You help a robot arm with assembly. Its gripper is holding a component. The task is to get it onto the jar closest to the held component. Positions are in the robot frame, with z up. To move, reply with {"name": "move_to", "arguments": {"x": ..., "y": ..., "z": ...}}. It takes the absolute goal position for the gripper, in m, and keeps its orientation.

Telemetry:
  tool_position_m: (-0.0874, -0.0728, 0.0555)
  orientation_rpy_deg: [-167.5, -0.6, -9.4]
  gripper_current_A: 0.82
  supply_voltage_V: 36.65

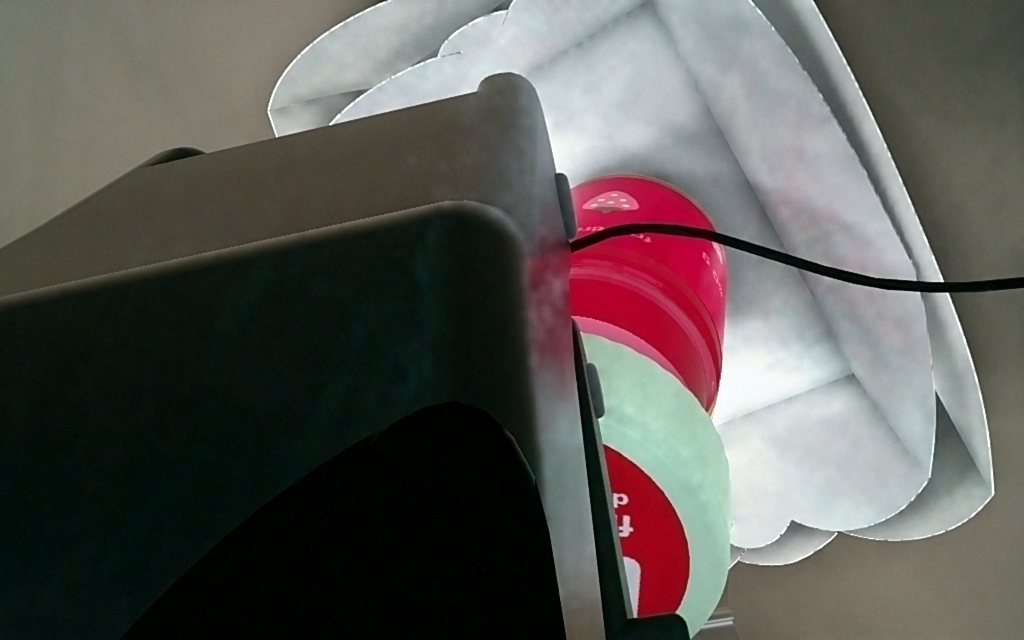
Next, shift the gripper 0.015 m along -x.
{"name": "move_to", "arguments": {"x": -0.1024, "y": -0.0728, "z": 0.0555}}
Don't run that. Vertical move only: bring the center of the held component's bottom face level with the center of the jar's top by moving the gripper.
{"name": "move_to", "arguments": {"x": -0.0874, "y": -0.0728, "z": 0.0381}}
